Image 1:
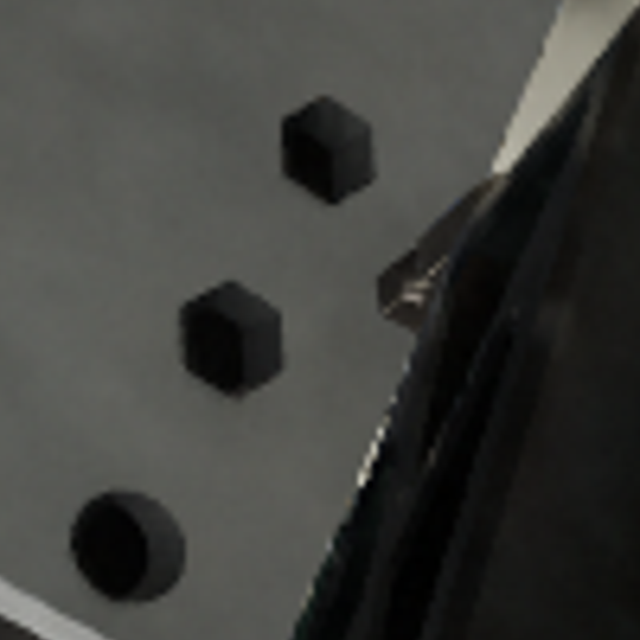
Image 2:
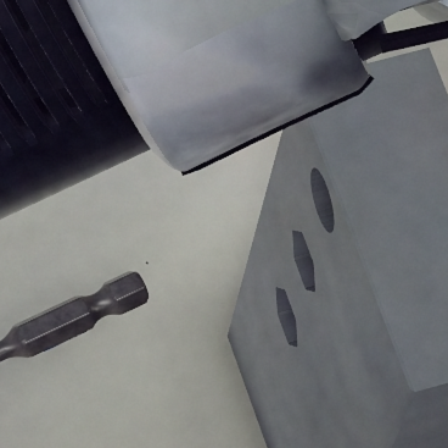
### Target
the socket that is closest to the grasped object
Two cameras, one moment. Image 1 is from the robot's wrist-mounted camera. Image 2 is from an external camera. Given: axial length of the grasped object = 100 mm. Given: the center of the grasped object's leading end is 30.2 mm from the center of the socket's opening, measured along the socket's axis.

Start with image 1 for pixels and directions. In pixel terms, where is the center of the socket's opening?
(233, 339)
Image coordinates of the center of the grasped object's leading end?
(406, 299)
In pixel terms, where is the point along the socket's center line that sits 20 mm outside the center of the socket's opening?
(311, 310)
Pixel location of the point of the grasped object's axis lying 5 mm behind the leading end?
(425, 283)
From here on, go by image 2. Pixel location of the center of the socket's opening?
(303, 260)
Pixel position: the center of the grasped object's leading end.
(142, 284)
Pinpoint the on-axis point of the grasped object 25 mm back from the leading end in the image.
(22, 341)
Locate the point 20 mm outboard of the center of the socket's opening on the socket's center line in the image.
(202, 287)
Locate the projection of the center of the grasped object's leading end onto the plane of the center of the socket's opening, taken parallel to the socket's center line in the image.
(294, 244)
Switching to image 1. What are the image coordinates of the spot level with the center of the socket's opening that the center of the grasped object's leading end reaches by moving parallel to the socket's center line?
(276, 345)
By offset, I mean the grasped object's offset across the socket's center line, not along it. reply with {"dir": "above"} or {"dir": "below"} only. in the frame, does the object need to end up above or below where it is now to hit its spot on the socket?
{"dir": "above"}
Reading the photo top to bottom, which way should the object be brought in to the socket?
Toward the top
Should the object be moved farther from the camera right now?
No
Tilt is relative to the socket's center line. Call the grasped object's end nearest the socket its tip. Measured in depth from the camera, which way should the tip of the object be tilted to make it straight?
Toward the camera
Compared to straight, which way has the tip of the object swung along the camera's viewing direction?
Away from the camera
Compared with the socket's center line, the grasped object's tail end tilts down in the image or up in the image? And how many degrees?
up, 9.2 degrees
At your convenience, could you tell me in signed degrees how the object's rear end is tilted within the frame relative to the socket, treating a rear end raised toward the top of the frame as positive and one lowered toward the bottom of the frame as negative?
+9.2°
